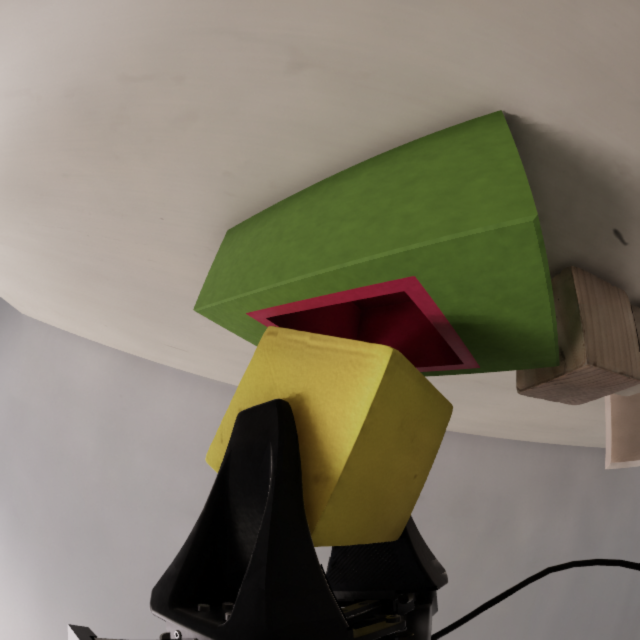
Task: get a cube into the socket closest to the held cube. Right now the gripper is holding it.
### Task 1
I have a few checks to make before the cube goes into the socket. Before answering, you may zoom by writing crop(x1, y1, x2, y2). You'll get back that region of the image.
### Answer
crop(190, 260, 550, 620)
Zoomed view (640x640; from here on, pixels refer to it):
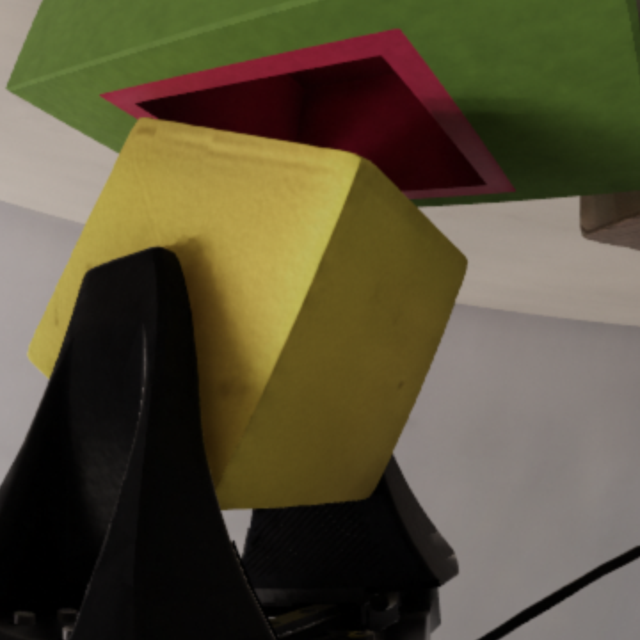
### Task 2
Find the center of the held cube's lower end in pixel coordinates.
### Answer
[310, 192]
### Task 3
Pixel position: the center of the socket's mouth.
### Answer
[319, 146]
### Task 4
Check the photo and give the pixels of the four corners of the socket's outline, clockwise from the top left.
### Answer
[134, 103], [380, 54], [488, 185], [285, 197]
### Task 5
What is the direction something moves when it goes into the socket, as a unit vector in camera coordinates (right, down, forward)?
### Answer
[0.21, -0.88, 0.42]
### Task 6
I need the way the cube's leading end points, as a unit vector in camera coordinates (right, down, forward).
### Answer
[0.40, -0.87, 0.28]
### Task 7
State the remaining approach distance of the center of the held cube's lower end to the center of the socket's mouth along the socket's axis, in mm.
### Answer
10.0 mm
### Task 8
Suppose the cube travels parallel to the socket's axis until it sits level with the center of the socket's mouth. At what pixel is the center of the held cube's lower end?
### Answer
[317, 151]
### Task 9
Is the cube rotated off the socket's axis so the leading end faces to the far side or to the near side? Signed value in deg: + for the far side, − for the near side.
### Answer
-6
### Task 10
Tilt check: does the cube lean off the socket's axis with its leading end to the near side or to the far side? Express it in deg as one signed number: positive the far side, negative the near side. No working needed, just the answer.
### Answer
-6
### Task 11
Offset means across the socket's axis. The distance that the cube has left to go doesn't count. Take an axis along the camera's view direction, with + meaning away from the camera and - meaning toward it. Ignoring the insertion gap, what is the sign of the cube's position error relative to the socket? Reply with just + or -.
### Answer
+
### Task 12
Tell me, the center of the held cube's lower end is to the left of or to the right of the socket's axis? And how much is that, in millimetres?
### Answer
left, 0.3 mm
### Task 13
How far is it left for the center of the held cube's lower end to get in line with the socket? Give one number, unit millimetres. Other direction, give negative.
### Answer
-0.3
